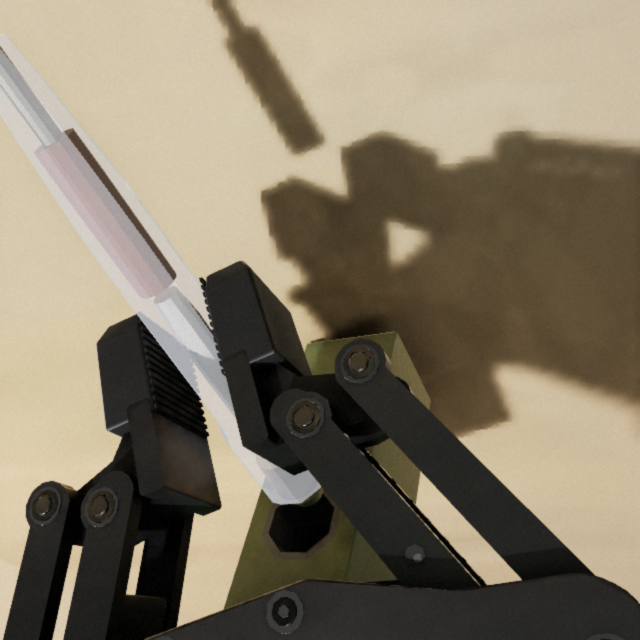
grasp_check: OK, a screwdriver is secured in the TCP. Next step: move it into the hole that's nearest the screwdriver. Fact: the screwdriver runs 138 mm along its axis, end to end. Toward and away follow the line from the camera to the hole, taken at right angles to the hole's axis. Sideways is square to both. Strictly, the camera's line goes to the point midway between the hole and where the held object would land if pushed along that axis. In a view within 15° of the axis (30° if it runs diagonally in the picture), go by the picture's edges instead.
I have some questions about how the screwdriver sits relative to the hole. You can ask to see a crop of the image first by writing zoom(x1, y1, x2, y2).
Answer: zoom(140, 320, 460, 640)
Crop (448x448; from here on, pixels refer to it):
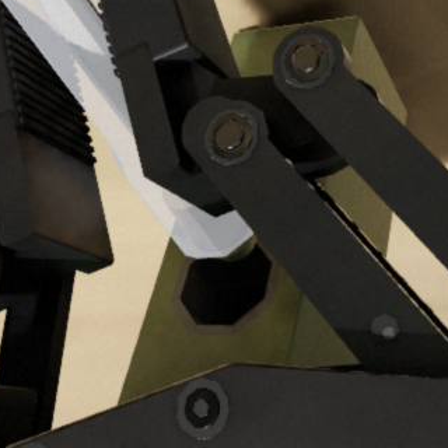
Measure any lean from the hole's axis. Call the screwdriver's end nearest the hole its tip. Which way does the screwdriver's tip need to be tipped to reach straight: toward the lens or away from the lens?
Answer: Away from the lens, by 6°.
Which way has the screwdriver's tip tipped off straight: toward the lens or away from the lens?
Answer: Toward the lens, by 6°.
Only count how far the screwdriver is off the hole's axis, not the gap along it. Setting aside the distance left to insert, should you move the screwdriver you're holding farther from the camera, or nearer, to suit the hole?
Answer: Farther
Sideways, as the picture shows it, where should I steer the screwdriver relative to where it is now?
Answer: Further left
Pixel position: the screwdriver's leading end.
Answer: (239,246)
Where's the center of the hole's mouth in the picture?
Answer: (225,281)
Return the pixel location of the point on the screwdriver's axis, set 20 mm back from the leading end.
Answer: (170,151)
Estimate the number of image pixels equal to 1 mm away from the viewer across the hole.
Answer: 5.3
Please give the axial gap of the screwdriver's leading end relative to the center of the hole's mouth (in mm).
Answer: 7.6
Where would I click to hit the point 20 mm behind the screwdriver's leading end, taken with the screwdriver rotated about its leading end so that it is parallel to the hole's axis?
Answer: (175,162)
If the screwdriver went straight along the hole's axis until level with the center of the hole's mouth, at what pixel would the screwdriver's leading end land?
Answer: (260,274)
